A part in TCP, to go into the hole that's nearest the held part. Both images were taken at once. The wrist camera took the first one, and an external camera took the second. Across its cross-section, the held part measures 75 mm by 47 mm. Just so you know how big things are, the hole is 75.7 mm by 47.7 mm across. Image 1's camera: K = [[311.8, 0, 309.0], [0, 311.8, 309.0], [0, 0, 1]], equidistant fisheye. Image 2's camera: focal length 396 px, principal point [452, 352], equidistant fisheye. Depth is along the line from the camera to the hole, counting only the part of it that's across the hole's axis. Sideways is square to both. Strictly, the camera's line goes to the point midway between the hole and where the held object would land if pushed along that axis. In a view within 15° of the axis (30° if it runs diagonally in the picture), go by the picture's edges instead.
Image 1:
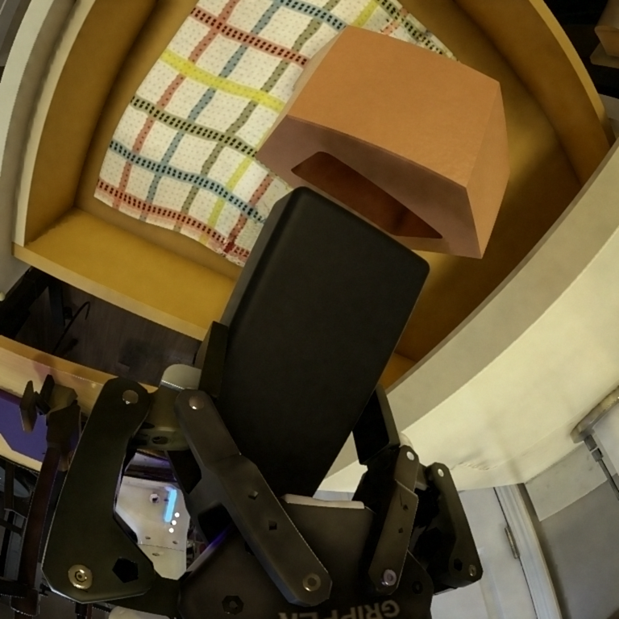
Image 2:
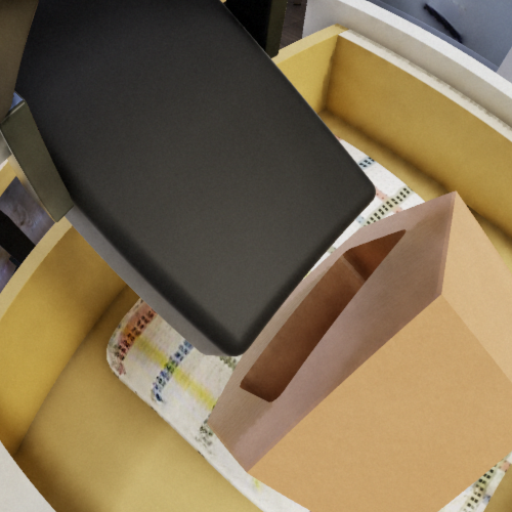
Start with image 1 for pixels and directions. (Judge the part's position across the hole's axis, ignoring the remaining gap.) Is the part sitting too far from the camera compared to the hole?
No
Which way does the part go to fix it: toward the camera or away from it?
Away from the camera, 2.3 mm.
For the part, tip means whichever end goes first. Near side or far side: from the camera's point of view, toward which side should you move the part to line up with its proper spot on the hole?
Far side
